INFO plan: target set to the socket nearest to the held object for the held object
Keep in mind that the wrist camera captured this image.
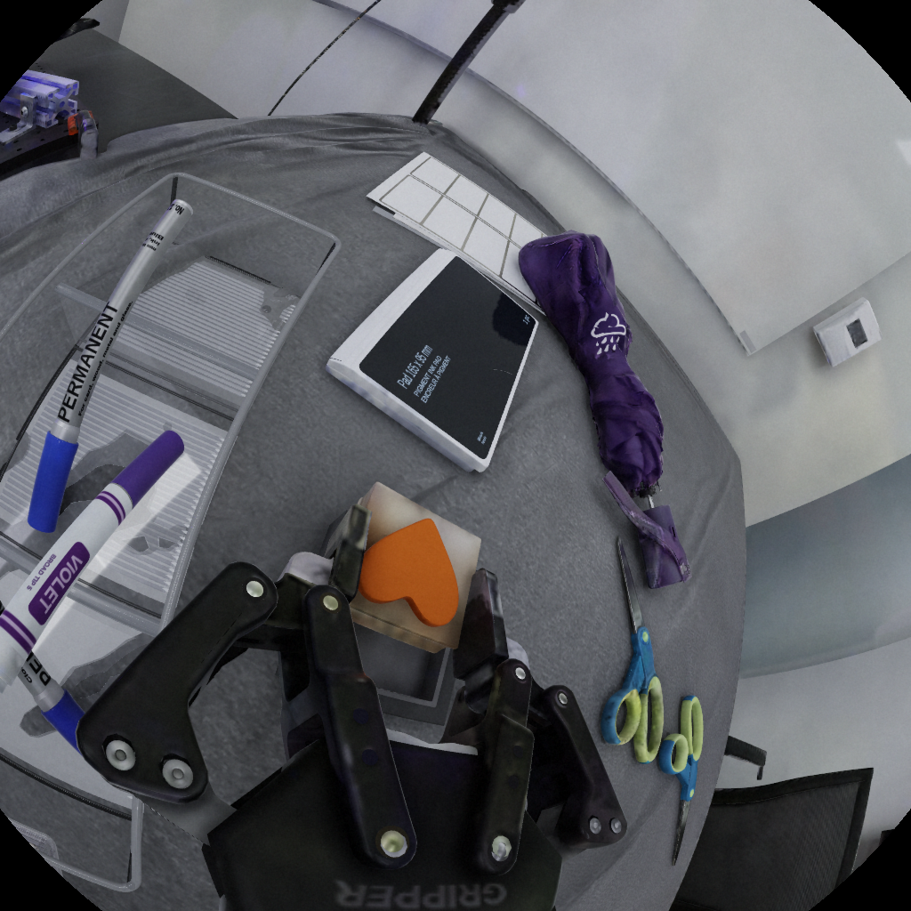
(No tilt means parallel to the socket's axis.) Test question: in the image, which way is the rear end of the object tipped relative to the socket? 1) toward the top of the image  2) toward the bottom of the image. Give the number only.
1
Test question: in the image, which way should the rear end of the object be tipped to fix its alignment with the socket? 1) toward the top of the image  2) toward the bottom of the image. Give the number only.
2
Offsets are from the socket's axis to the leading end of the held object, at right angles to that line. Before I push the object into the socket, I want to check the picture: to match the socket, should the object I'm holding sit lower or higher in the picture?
lower
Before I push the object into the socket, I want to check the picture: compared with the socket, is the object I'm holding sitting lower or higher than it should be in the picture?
higher
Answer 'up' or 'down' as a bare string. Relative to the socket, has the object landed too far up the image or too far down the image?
up
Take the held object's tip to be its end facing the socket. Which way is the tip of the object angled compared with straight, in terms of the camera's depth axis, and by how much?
Toward the camera, 3°
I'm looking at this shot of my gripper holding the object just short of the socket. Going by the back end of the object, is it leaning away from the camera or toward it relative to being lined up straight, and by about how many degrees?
Away from the camera, 3°
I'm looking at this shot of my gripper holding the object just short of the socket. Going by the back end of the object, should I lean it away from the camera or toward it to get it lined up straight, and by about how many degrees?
Toward the camera, 3°
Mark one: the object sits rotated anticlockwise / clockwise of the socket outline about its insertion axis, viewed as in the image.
clockwise
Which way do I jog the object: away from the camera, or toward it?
away
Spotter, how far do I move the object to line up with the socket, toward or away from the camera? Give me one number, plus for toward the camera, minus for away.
-8.6 mm
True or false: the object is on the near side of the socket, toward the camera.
True
